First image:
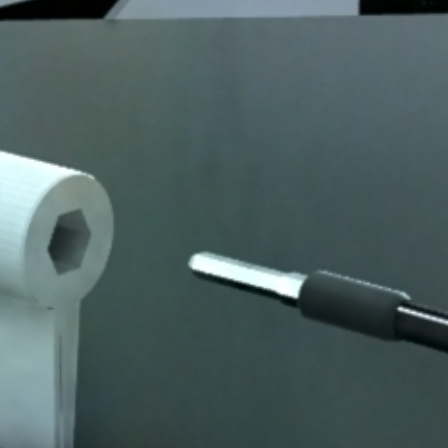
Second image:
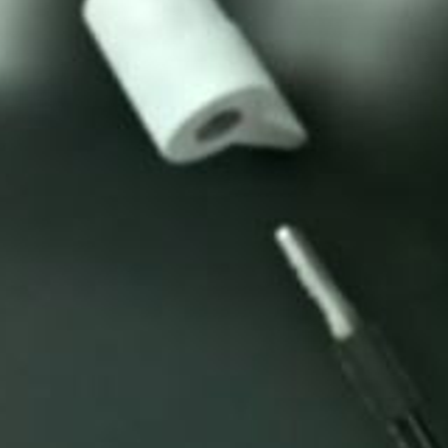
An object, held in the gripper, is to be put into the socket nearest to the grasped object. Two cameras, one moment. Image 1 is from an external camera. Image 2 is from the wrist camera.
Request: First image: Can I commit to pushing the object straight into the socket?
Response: Yes. It's lined up and straight, so guide it straight in.
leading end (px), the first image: (194, 263)
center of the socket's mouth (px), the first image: (69, 241)
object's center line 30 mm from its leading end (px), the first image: (366, 310)
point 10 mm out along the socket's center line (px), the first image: (121, 256)
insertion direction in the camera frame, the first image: [-0.77, -0.21, 0.60]
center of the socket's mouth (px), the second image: (219, 125)
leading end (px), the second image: (284, 230)
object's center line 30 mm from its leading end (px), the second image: (381, 386)
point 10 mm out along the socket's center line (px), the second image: (247, 170)
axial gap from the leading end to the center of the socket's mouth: 22.8 mm
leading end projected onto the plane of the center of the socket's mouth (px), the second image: (218, 121)
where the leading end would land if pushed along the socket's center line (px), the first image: (72, 230)
